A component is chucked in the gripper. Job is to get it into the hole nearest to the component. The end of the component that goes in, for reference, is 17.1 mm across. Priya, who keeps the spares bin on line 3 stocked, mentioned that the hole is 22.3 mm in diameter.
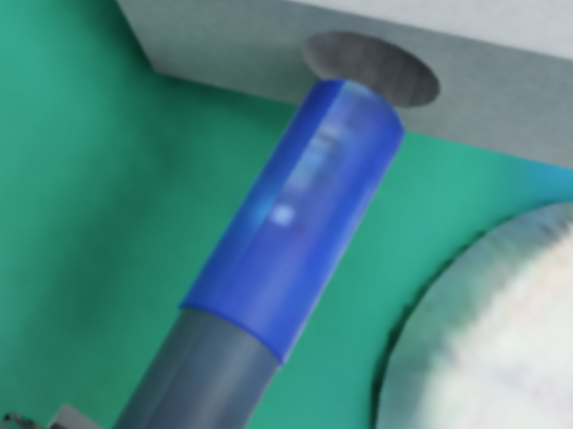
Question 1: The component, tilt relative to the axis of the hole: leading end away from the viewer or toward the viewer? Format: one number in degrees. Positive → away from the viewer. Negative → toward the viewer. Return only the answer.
4
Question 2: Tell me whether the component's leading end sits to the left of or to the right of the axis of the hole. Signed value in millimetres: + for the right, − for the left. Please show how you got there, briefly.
Leading end at (359, 109), hole at (370, 71)
Gap along the axis ≈ 6.6 mm
Pushed straight in, it lands at (373, 72)
Its miss has a component of 2.8 px to the right
Scale that way ≈ 6.45 px/mm
Offset = 2.8 / 6.45 = 0.4 mm
So: 0.4
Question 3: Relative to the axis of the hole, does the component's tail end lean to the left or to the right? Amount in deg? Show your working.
Leading end at (359, 109)
50 mm back along its center line: (203, 384)
If it were straight, that would be at (252, 411)
The difference has a component of 55.2 px to the left
At about 6.99 px/mm, that's 55.2 / 6.99 = 7.9 mm
Its tail end leans asin(7.9 / 50) = 9° that way, so its leading end points to the right
So: 9° left
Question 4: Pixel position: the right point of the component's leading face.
(407, 133)
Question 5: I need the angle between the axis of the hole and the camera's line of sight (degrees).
65
